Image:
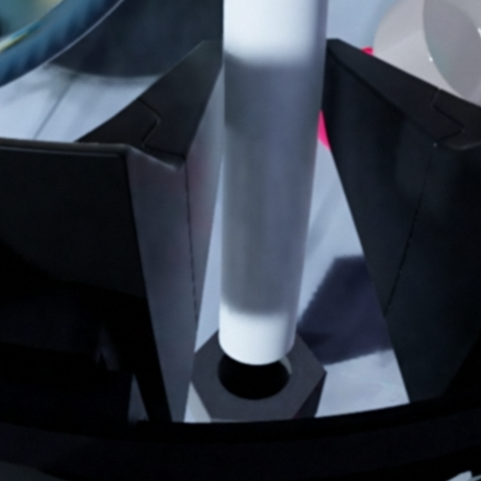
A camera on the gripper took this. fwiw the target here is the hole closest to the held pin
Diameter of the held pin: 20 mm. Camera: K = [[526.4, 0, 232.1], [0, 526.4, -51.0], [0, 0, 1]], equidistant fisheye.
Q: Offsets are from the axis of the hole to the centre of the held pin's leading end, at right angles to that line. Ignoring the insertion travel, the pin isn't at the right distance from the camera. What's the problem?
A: It's too close to the camera.

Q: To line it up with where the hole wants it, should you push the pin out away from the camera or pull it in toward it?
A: Push out

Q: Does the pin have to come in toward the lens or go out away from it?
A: out

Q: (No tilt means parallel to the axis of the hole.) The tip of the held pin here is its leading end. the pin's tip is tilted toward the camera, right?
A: yes

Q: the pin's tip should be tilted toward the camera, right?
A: no

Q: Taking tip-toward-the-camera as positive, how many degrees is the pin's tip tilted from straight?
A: 5.7 degrees
